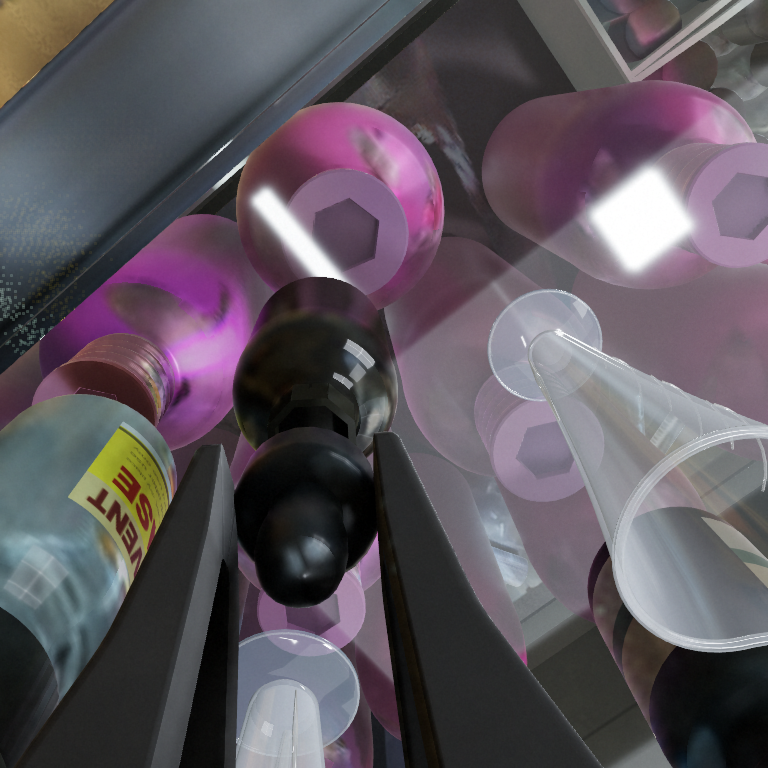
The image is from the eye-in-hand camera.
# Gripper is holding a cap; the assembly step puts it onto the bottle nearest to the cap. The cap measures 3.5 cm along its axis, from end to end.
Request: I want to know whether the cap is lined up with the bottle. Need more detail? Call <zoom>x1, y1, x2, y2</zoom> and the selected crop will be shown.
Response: <zoom>80, 348, 500, 768</zoom>
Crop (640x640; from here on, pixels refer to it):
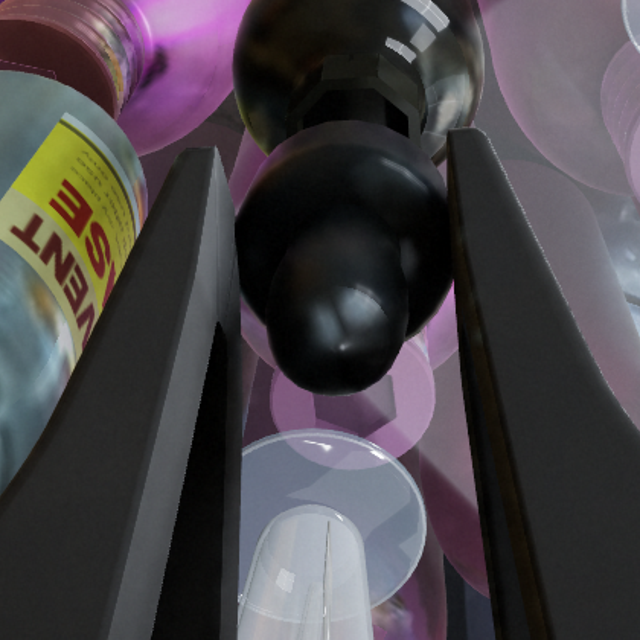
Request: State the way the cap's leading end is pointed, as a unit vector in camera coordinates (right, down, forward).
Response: [-0.06, -0.16, 0.99]
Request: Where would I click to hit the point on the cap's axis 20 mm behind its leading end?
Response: [341, 283]
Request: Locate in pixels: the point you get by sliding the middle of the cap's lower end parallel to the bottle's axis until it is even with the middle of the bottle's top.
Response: [353, 153]
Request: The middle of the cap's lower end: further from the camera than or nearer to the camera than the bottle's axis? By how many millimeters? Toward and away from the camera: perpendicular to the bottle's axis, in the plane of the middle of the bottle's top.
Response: further, 1.6 mm
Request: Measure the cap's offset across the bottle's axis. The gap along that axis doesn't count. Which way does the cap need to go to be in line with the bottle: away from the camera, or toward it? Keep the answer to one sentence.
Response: It needs to go toward the camera.
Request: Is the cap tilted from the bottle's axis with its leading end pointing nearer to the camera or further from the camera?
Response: further
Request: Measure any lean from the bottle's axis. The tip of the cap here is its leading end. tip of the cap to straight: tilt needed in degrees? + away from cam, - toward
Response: -8.8°
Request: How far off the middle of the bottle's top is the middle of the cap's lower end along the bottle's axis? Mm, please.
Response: 18.3 mm
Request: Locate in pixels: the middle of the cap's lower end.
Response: [348, 219]
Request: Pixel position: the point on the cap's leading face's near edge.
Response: [356, 117]
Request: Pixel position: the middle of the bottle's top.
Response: [353, 140]
